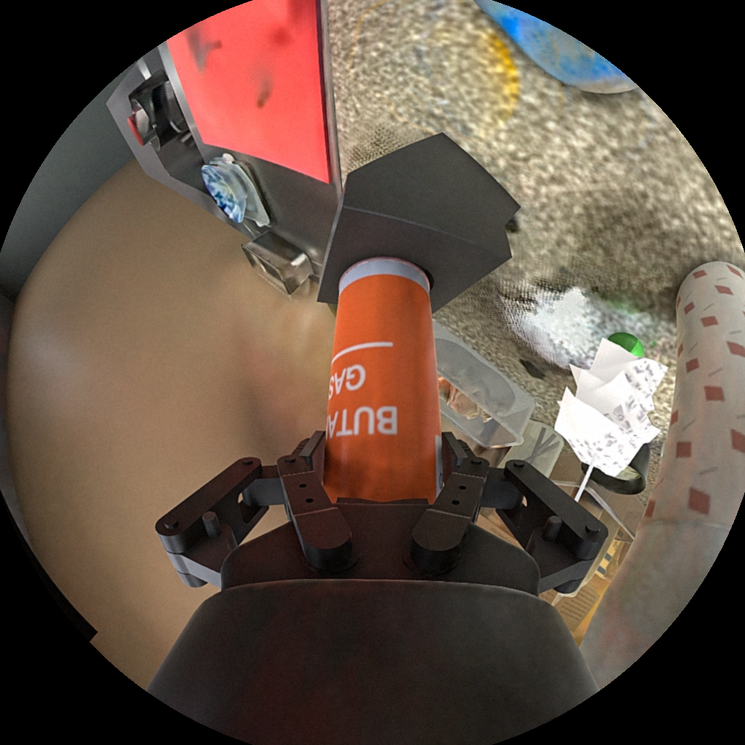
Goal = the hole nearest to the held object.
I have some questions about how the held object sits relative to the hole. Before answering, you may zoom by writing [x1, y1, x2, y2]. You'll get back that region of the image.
[260, 190, 630, 560]
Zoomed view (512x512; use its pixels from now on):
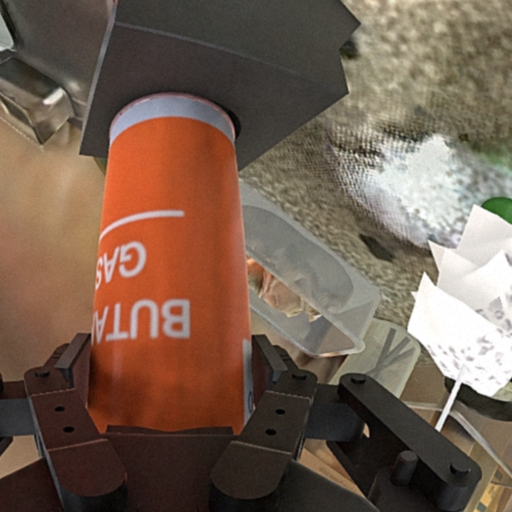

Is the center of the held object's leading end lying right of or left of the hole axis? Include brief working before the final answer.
Leading end at x=172, y=137, hole at x=179, y=129
Gap along the axis ≈ 7.6 mm
Pushed straight in, it lands at x=172, y=124
Its miss has a component of 7.4 px left
Scale that way ≈ 1.86 px/mm
Offset = 7.4 / 1.86 = 4.0 mm
Answer: left

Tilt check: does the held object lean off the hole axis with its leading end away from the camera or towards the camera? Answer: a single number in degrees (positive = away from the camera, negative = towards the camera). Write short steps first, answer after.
If it were straight, the held object would be seen about 62° from end-on
It's seen about 48° from end-on
Its back end leans 62 - 48 = 14° towards the camera, so its leading end points away from the camera
Answer: 14

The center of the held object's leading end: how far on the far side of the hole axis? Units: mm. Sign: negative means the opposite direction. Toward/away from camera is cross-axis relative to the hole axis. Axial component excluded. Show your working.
Leading end at x=172, y=137, hole at x=179, y=129
Gap along the axis ≈ 7.6 mm
Pushed straight in, it lands at x=172, y=124
Its miss has a component of 4.5 px towards the camera
Scale that way ≈ 0.9 px/mm
Offset = 4.5 / 0.9 = 5.0 mm
Answer: -5.0

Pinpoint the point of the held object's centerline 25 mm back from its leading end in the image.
x=172, y=175

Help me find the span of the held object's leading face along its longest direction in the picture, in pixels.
124

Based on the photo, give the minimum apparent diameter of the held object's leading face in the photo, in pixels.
83

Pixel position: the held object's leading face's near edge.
x=172, y=90

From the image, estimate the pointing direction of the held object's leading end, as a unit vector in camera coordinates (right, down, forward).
[0.02, -0.91, 0.41]

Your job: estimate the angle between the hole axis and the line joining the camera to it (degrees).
61

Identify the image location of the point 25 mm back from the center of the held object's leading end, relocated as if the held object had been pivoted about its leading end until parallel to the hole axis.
x=170, y=180

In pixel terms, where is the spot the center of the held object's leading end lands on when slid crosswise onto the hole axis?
x=179, y=141
